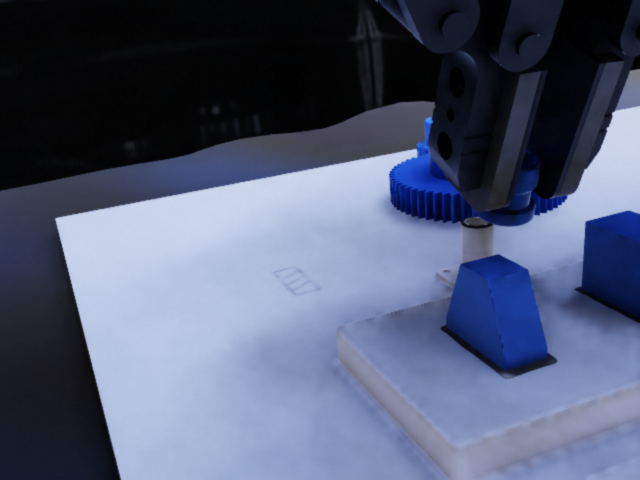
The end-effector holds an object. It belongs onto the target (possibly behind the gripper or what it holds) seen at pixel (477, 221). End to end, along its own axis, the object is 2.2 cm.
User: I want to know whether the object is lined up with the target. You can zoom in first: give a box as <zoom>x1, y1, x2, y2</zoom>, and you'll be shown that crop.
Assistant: <zoom>430, 130, 600, 300</zoom>
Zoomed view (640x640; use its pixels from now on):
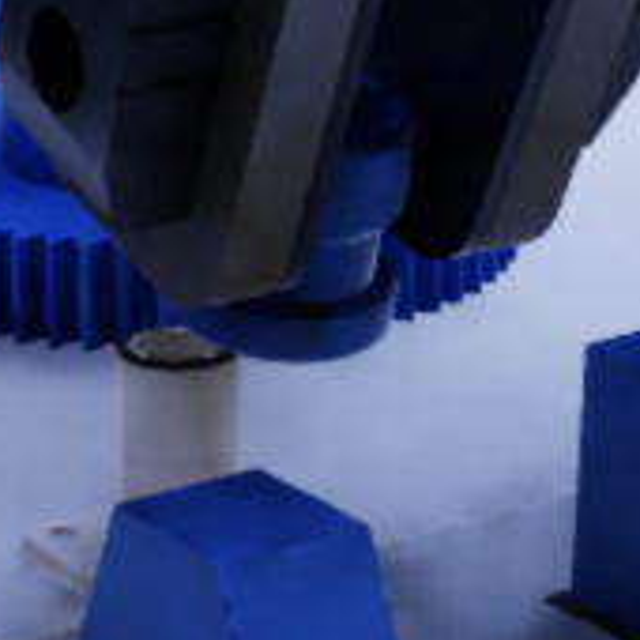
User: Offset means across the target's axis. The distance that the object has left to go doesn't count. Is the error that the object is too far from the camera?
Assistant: No
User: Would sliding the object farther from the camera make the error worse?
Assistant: No
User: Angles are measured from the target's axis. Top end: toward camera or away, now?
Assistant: toward
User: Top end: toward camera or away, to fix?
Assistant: away
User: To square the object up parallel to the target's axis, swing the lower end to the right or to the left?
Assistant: Right
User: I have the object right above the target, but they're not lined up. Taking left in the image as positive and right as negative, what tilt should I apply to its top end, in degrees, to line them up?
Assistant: 8°
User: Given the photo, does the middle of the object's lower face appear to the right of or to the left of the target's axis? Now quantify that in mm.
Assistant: Right, 6.5 mm
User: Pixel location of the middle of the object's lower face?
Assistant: (276, 312)
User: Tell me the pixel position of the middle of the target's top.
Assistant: (179, 343)
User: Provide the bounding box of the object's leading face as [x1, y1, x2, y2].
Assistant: [164, 258, 389, 369]
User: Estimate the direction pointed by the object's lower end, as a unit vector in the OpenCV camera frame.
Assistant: [-0.01, 0.85, 0.53]
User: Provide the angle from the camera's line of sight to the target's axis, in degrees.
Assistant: 71 degrees
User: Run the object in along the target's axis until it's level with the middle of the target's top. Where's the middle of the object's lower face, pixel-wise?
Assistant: (277, 370)
